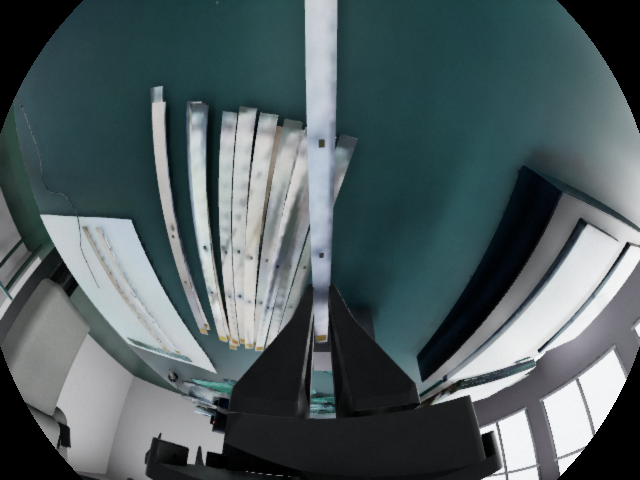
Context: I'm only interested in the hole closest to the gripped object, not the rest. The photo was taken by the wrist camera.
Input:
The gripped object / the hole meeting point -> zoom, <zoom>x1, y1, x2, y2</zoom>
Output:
<zoom>260, 280, 360, 380</zoom>
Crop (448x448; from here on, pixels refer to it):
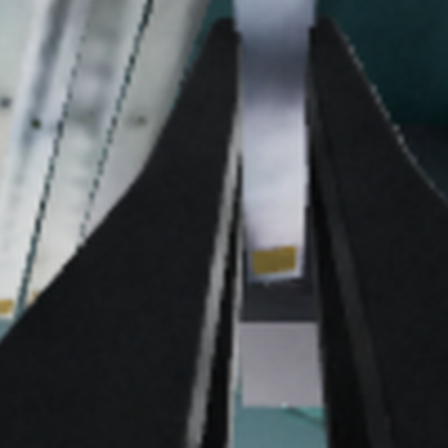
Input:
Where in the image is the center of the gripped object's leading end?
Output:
(274, 276)
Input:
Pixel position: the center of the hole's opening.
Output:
(296, 287)
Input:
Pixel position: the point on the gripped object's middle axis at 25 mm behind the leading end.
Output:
(274, 209)
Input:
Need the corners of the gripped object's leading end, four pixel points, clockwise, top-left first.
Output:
(247, 276), (300, 270), (301, 277), (248, 283)
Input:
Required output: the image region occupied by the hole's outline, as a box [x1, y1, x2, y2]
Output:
[266, 281, 325, 294]
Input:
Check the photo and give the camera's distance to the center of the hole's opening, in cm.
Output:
18.5 cm
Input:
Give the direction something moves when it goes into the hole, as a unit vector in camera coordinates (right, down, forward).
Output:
[0.00, 0.80, 0.61]
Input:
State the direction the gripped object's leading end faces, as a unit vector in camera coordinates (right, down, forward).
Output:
[0.00, 0.76, 0.65]
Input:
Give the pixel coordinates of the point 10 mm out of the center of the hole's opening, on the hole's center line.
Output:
(297, 260)
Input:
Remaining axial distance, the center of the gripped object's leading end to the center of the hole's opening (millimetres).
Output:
3.8 mm
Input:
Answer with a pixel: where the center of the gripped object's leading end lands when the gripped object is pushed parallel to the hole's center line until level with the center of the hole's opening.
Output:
(274, 286)
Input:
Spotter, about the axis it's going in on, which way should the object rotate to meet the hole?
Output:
Clockwise
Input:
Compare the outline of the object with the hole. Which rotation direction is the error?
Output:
Counterclockwise
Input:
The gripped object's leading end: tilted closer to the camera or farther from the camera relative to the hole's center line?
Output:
farther
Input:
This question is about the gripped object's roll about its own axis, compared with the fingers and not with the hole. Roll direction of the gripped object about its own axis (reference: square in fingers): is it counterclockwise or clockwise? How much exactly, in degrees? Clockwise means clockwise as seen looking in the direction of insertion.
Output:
7° counterclockwise
